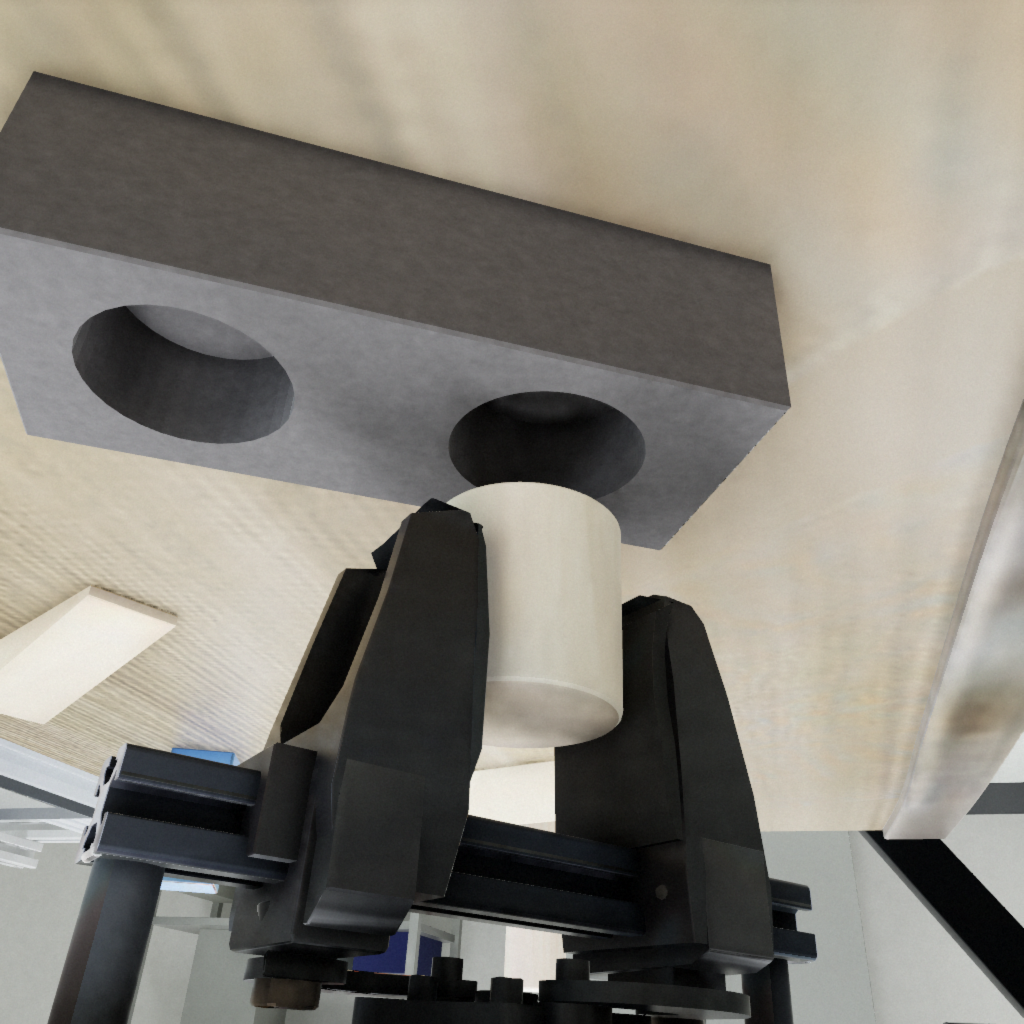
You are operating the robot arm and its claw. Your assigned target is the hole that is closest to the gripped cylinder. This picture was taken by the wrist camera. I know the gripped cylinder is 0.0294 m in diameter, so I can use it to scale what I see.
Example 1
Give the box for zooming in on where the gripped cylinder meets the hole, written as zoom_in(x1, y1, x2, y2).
zoom_in(200, 250, 700, 750)
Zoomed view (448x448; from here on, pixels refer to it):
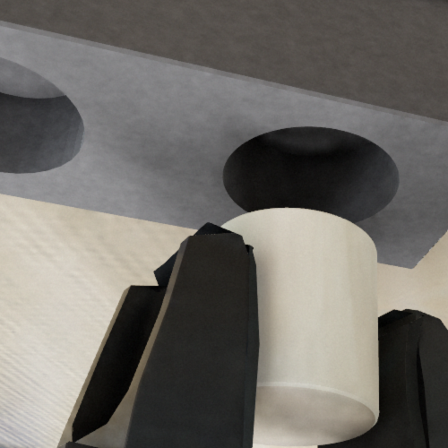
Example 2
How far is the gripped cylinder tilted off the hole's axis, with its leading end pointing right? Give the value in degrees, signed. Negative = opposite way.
0
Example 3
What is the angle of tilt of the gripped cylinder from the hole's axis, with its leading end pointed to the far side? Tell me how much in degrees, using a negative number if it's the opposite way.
0
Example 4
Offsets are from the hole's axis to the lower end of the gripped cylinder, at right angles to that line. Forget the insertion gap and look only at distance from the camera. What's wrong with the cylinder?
Too far from the camera.
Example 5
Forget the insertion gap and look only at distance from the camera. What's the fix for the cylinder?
Move it toward the camera.
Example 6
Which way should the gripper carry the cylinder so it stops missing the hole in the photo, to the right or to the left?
It should carry it to the right.
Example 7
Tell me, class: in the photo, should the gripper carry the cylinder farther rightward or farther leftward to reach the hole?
It should carry it farther rightward.
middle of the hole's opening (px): [310, 182]
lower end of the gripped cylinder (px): [292, 252]
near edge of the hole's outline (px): [313, 126]
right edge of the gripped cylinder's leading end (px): [376, 256]
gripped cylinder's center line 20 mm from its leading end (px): [287, 359]
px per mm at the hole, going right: 5.5
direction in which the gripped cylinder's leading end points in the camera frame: [0.05, -0.85, 0.52]
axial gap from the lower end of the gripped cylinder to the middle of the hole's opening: 14 mm
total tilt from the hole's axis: 1°
